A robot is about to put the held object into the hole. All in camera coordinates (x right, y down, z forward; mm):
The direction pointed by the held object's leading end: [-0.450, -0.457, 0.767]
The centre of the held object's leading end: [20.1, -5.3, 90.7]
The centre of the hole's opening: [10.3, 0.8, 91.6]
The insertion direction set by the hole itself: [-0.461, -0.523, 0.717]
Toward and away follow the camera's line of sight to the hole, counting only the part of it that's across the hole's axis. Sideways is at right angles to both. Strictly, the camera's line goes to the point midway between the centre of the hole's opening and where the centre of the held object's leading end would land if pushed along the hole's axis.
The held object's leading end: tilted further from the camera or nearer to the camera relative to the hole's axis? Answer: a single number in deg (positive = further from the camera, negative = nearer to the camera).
4
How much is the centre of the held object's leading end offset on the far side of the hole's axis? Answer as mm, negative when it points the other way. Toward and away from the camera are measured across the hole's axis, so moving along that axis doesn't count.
3
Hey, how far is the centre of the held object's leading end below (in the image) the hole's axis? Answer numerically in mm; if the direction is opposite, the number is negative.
-11
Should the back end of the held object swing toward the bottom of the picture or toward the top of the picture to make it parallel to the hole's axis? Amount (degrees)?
3 degrees down
